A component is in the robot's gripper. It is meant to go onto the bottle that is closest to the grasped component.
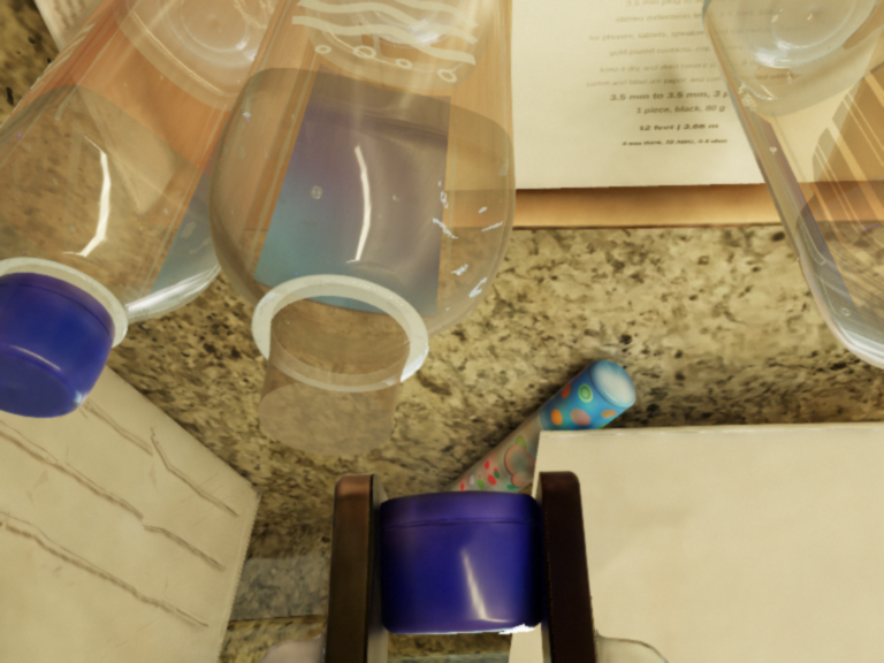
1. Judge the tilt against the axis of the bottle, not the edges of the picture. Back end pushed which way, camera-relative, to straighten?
Toward the camera.
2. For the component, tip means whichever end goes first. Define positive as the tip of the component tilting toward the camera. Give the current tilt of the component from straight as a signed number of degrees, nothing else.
19
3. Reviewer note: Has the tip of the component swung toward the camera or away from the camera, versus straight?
The tip has swung 19° toward the camera.
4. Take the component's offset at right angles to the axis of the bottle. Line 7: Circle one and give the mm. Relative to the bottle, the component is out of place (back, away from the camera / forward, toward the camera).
Back, away from the camera, 15 mm
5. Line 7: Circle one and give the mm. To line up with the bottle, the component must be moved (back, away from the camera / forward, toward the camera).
Forward, toward the camera, 15 mm
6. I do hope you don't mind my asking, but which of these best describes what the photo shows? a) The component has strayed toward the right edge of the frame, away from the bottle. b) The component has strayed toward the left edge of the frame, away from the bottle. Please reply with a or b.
a
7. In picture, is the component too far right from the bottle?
Yes
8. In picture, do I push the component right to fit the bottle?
No
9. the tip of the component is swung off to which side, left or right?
left
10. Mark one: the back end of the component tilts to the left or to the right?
right
